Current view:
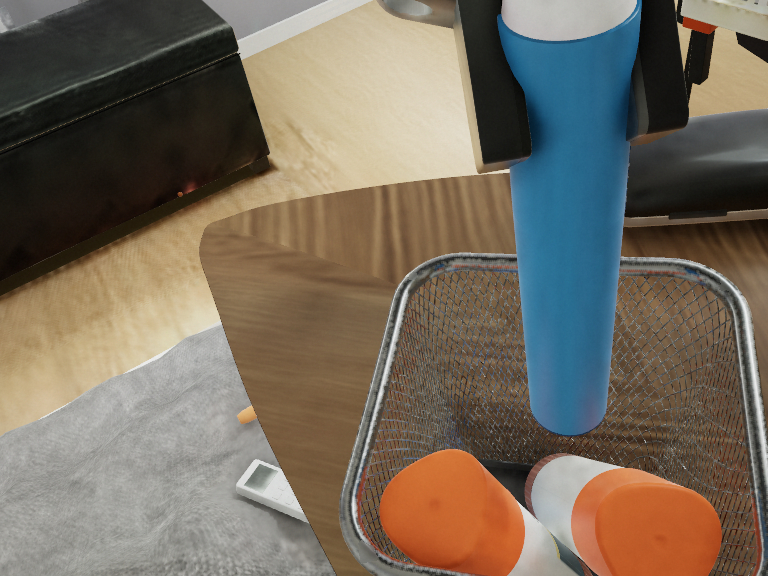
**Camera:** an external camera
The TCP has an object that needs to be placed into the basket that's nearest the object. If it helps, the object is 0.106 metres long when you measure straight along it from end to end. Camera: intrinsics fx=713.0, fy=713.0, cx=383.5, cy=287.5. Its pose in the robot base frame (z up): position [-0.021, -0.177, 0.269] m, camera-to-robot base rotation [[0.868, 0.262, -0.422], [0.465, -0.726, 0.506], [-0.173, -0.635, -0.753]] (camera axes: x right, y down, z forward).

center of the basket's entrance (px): (552, 399)
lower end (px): (567, 403)
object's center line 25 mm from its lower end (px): (567, 338)
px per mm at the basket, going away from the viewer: 3.4
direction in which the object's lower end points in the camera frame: [0.19, 0.65, 0.73]
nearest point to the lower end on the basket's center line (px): (552, 373)
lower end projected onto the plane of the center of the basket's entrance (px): (566, 429)

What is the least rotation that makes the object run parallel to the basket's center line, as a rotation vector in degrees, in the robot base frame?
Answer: [1, 1, 0]

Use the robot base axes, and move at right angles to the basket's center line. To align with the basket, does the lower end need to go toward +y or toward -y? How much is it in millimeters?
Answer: +y, 6 mm

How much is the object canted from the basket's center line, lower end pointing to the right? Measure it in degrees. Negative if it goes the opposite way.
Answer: 1.2

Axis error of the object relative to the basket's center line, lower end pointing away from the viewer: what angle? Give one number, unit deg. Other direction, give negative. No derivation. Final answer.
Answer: -1.2

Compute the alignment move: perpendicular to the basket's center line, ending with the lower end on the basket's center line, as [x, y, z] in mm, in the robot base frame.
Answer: [-5.9, 6.4, 0.0]

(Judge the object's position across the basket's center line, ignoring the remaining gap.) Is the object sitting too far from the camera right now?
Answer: No

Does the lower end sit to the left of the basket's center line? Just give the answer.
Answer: no
